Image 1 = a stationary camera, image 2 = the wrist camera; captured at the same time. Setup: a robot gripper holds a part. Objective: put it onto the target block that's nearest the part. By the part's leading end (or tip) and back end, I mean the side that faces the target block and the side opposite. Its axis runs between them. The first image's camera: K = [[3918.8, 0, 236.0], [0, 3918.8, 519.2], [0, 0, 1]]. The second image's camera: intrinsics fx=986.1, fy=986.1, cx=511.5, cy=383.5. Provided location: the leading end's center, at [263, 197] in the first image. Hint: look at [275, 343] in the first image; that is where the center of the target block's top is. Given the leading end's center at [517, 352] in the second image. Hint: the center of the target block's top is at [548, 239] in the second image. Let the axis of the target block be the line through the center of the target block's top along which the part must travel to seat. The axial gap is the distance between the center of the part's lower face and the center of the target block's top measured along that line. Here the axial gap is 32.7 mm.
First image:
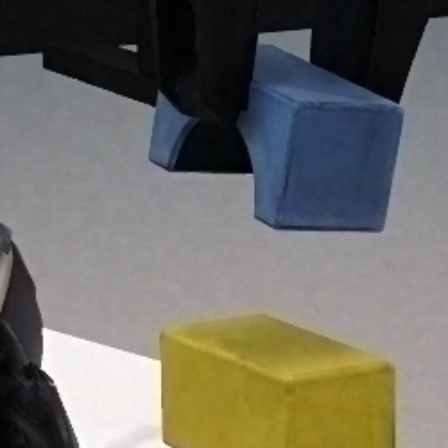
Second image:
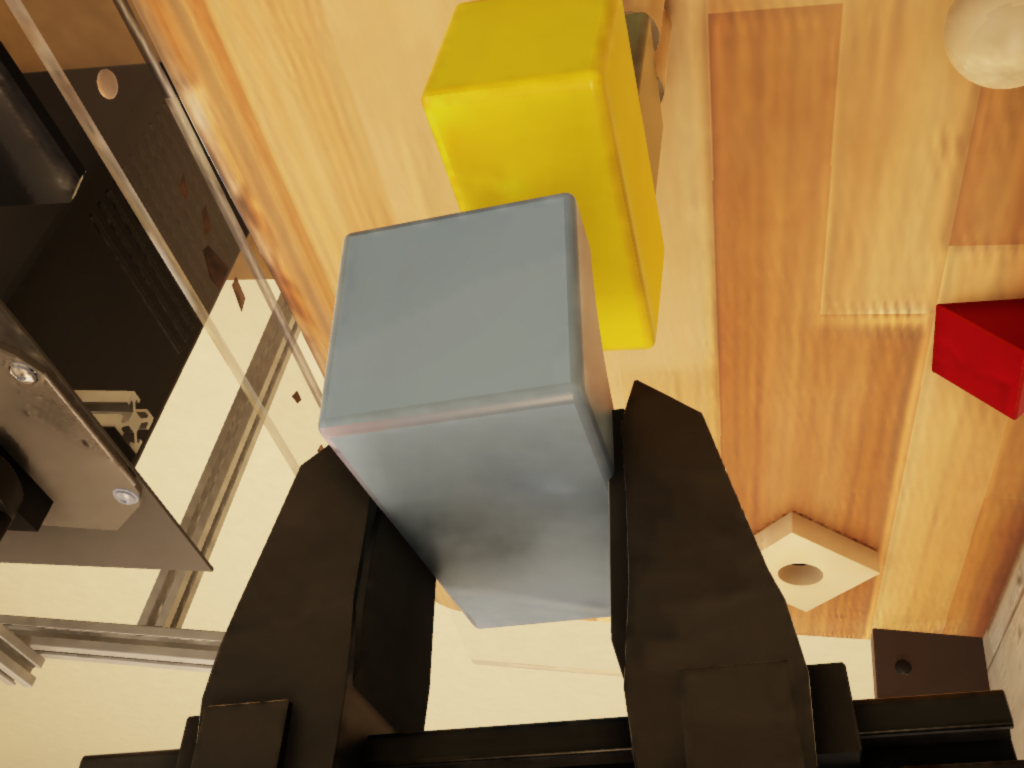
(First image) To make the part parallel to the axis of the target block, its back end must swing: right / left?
left
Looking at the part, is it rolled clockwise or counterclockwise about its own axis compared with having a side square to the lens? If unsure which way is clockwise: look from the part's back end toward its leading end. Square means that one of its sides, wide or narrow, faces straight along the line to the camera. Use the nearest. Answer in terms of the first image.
counterclockwise
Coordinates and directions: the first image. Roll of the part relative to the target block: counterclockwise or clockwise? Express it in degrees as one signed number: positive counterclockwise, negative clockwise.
1
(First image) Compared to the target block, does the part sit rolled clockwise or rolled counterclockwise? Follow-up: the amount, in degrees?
1° counterclockwise
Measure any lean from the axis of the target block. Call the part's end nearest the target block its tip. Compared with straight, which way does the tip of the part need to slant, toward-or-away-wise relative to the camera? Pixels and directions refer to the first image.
Toward the camera
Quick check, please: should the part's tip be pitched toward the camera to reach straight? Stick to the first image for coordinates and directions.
Yes
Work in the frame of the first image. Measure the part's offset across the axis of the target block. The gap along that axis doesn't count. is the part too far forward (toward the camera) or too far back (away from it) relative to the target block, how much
too far back, 7.3 mm
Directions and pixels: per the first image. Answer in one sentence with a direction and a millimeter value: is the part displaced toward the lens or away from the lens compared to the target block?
It is displaced 7.3 mm away from the lens.
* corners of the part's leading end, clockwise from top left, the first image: [145, 161], [252, 164], [385, 234], [275, 232]
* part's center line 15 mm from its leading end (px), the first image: [273, 133]
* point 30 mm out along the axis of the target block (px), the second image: [521, 372]
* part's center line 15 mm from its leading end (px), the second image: [517, 441]
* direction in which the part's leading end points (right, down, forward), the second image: [0.00, -0.82, 0.57]
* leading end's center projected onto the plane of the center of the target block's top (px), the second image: [548, 204]
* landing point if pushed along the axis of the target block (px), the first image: [265, 336]
